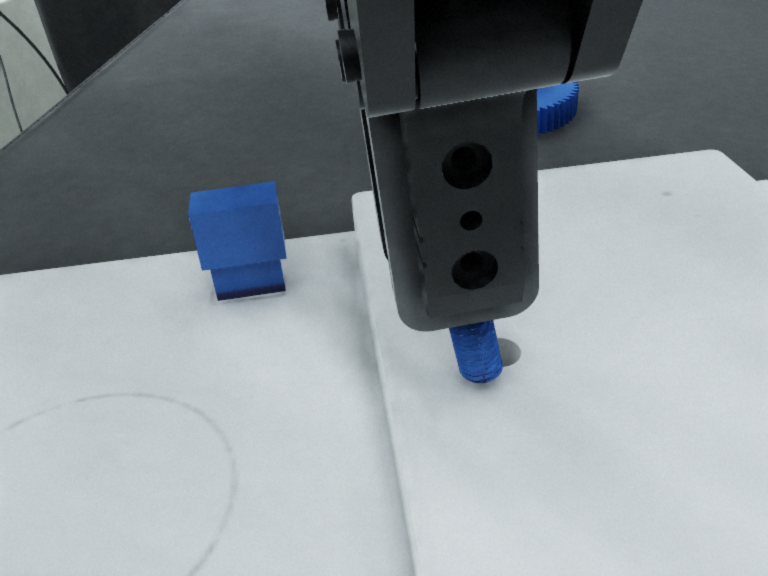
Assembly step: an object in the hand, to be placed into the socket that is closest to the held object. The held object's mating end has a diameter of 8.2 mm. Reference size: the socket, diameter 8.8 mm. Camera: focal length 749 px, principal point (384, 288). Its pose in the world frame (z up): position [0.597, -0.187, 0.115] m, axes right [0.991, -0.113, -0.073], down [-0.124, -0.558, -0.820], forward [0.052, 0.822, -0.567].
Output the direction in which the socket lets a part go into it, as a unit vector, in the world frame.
[0.00, 0.00, -1.00]
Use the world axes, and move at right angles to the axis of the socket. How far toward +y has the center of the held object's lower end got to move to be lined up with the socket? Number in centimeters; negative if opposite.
0.62
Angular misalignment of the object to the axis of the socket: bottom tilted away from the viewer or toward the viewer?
away
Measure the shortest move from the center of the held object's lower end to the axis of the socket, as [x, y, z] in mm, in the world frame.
[4.7, 6.2, 0.0]
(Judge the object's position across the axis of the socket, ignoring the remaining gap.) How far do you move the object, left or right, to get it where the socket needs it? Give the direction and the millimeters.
3.1 mm right
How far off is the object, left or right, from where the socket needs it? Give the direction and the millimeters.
3.1 mm left
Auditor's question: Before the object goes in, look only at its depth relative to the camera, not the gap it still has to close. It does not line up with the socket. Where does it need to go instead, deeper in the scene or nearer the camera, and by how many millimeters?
Deeper in the scene, 7.1 mm
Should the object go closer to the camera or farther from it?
Farther
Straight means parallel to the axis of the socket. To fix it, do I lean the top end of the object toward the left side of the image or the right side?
Right side
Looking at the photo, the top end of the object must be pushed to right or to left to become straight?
right
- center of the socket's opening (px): (497, 351)
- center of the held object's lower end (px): (481, 368)
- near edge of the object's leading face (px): (481, 384)
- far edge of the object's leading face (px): (481, 353)
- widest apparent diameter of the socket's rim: 46 px
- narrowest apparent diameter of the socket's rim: 29 px
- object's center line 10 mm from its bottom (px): (471, 330)
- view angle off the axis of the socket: 50°
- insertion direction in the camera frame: [0.07, 0.82, 0.57]
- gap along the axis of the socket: 0.17 cm
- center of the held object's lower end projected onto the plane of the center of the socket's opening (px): (481, 375)
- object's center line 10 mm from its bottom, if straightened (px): (481, 326)
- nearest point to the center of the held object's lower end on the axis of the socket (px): (497, 344)
